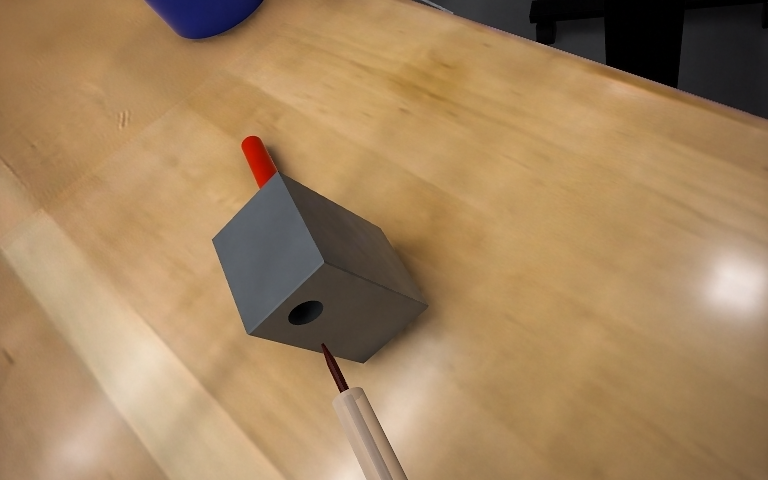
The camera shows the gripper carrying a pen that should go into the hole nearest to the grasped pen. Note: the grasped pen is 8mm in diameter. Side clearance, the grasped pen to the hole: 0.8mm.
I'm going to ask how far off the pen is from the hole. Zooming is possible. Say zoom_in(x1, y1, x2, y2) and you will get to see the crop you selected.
zoom_in(210, 260, 390, 440)
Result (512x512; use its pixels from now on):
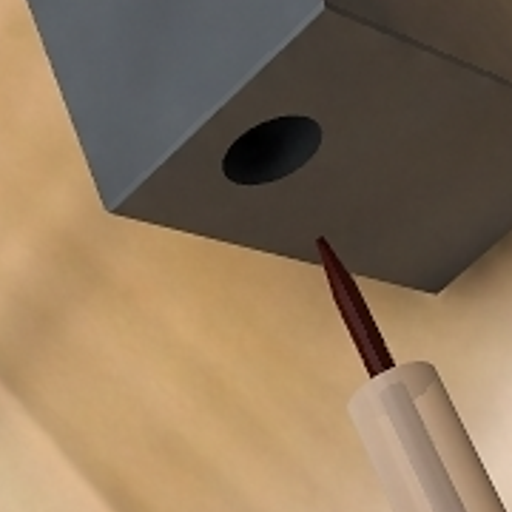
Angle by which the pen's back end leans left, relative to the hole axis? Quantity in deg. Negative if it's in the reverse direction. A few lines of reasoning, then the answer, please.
Leading end at (320, 239)
20 mm back along its center line: (411, 431)
If it were straight, that would be at (409, 432)
The difference has a component of 2.4 px right
At about 12.38 px/mm, that's 2.4 / 12.38 = 0.2 mm
Its back end leans asin(0.2 / 20) = 1° that way, so its leading end points left
So: -1
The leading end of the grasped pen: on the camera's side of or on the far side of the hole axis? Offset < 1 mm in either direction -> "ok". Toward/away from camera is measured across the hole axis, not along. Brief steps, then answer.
Leading end at (320, 239), hole at (272, 150)
Gap along the axis ≈ 9.7 mm
Pushed straight in, it lands at (281, 156)
Its miss has a component of 8.9 px away from the camera
Scale that way ≈ 6.0 px/mm
Offset = 8.9 / 6.0 = 1.5 mm
So: Far side
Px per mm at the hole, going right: 11.1
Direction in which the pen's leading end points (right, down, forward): [-0.43, -0.69, 0.58]
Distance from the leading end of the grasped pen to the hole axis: 1.6 mm
